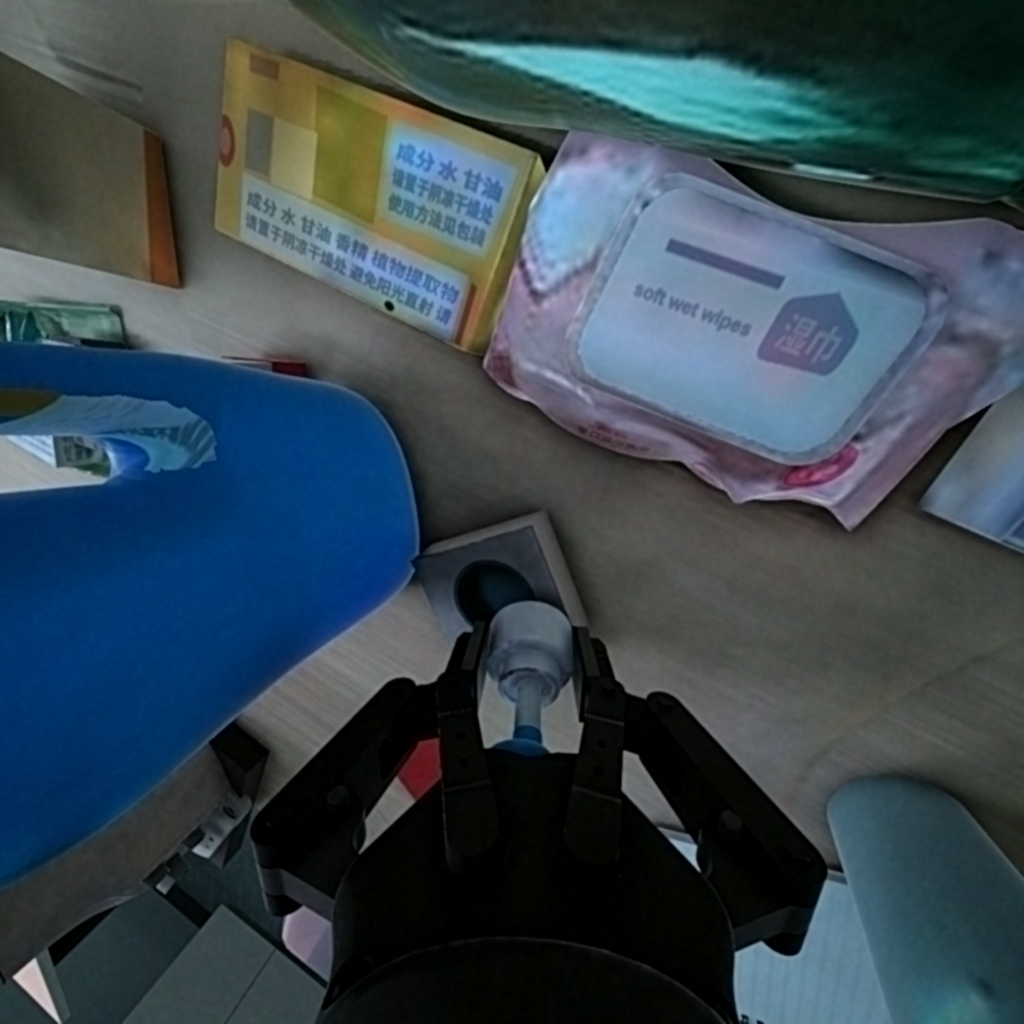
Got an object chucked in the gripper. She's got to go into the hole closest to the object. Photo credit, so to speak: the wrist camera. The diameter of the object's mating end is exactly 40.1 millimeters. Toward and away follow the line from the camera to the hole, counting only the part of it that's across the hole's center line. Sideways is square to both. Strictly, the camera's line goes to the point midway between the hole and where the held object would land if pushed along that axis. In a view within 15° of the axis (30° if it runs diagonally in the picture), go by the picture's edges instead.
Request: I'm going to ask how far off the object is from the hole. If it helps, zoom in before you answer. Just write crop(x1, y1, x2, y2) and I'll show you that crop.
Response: crop(350, 510, 650, 810)
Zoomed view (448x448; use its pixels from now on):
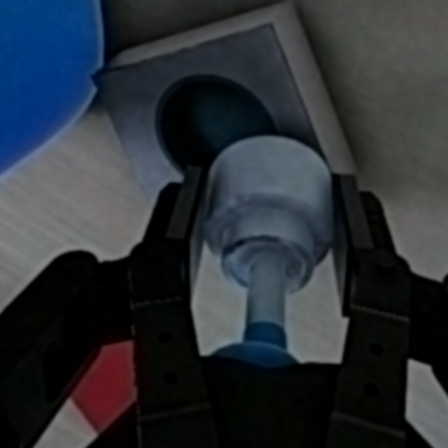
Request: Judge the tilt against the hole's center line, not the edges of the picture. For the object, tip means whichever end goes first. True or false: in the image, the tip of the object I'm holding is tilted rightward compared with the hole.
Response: False
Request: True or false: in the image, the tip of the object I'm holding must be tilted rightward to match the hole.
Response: True
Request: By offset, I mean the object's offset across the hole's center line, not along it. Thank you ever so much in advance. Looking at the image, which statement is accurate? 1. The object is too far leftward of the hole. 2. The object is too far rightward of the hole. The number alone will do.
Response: 2
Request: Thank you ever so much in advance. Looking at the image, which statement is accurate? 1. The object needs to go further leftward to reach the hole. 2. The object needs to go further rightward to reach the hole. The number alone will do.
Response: 1
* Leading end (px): [269, 183]
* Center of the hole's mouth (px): [214, 135]
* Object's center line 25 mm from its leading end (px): [268, 246]
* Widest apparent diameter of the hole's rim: 121 px
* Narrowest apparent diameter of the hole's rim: 97 px
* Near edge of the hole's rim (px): [239, 91]
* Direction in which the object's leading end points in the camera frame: [0.06, -0.46, 0.89]
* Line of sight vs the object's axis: 44.4 degrees
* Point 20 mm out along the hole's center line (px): [190, 167]
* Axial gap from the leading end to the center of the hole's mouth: 6.5 mm
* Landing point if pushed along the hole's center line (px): [275, 172]
